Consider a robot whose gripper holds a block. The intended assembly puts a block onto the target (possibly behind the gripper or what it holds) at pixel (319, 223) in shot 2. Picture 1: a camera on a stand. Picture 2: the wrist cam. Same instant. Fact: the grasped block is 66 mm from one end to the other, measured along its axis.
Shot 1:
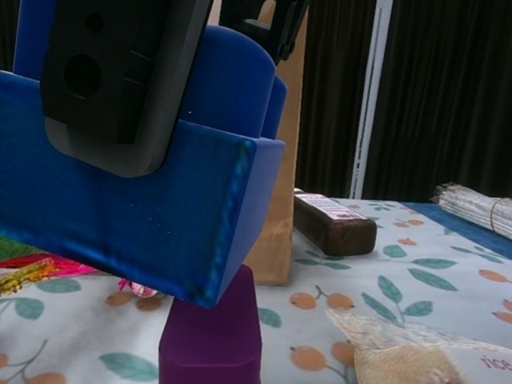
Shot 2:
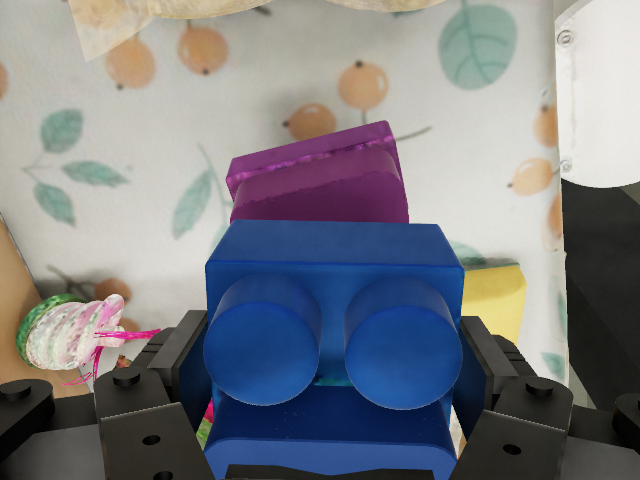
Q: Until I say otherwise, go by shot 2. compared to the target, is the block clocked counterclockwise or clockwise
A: clockwise
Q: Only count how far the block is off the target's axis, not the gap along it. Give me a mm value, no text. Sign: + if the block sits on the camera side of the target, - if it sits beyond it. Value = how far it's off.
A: -20.9
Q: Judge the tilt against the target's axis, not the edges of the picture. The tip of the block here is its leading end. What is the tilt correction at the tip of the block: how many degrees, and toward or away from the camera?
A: 11° toward the camera
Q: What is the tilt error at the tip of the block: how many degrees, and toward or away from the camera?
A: 11° away from the camera
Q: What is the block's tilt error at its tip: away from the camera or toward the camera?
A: The tip is off by 11° away from the camera.
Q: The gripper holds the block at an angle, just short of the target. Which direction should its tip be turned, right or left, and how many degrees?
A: Left, 3 degrees
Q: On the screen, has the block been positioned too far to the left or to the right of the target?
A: It has been positioned too far to the right.
